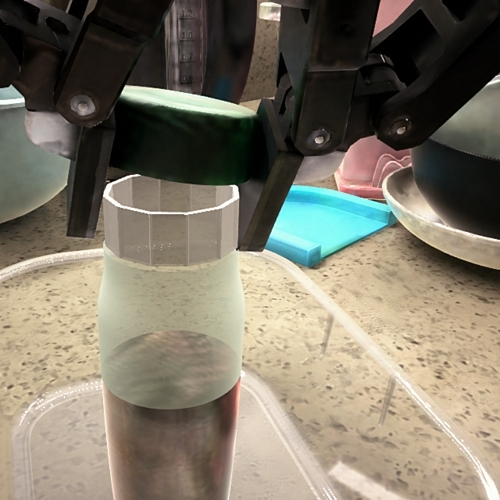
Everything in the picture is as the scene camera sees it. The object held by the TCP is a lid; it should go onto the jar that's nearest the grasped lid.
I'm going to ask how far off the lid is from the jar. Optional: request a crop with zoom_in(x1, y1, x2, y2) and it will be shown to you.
zoom_in(60, 50, 290, 280)
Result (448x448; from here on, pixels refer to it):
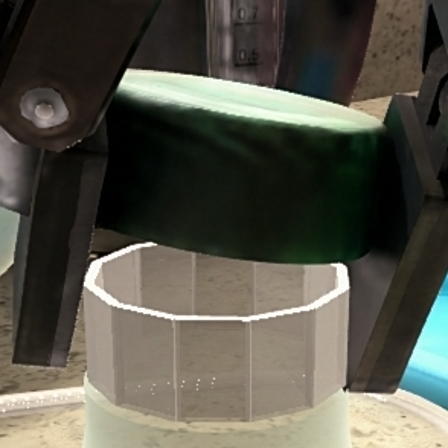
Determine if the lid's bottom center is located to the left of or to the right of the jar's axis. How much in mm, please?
0.5 mm right
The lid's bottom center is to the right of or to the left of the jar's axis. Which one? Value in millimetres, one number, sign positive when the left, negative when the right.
-0.5
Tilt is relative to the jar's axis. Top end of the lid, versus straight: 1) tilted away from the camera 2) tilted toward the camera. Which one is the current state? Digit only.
1
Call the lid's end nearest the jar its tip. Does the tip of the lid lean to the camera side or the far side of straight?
It leans to the camera side, by 4°.
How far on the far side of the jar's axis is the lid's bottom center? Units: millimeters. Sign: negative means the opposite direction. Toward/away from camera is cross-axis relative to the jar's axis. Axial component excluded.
3.5
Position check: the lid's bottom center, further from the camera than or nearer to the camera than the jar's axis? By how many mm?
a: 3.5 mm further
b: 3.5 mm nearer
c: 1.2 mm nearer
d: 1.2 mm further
a
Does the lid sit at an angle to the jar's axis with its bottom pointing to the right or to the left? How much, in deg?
8 deg left
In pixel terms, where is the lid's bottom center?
[221, 224]
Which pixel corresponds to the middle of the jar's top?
[218, 274]
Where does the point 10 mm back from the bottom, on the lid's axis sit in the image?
[231, 152]
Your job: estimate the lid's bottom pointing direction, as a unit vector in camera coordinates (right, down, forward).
[-0.18, 0.93, 0.31]
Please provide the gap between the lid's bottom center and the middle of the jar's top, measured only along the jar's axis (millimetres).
6.0
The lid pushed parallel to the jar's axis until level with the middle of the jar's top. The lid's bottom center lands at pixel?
[221, 266]
